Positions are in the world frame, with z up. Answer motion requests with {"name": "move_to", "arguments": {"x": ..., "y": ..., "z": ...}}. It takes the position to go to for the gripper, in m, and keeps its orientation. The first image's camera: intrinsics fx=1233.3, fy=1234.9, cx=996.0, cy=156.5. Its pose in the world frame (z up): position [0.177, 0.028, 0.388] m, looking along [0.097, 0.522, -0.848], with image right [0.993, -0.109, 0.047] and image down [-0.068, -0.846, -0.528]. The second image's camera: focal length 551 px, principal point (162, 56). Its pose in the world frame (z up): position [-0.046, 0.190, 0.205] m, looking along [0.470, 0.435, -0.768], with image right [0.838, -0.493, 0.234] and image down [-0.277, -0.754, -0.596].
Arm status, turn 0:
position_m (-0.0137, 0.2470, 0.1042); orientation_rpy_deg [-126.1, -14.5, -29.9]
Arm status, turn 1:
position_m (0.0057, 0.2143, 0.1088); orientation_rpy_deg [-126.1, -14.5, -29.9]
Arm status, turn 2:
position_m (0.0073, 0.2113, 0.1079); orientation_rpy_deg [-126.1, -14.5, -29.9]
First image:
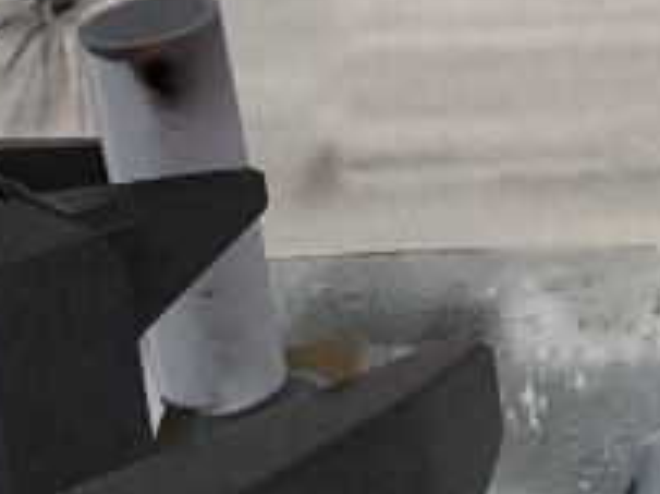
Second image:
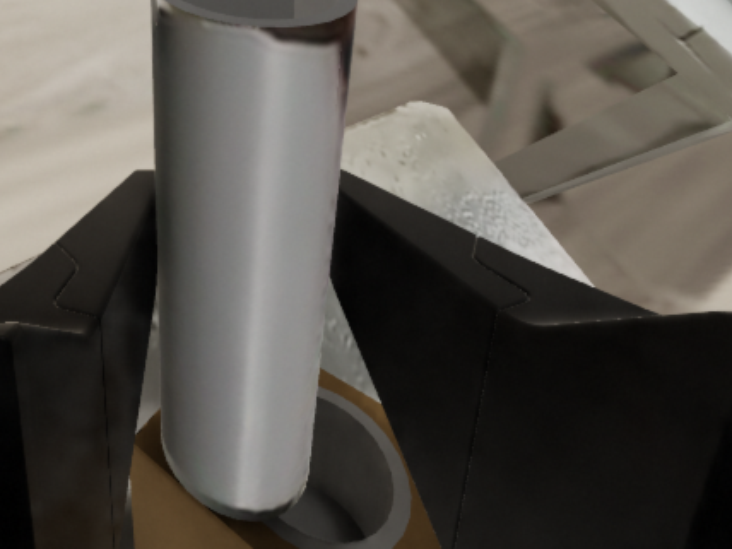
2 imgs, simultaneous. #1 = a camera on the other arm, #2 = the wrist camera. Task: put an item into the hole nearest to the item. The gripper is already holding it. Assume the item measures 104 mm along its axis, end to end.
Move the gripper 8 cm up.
{"name": "move_to", "arguments": {"x": 0.0073, "y": 0.2113, "z": 0.1879}}

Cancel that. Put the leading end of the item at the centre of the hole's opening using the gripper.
{"name": "move_to", "arguments": {"x": 0.0200, "y": 0.2013, "z": 0.1122}}

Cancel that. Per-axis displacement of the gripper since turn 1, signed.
(0.0016, -0.0030, -0.0009)
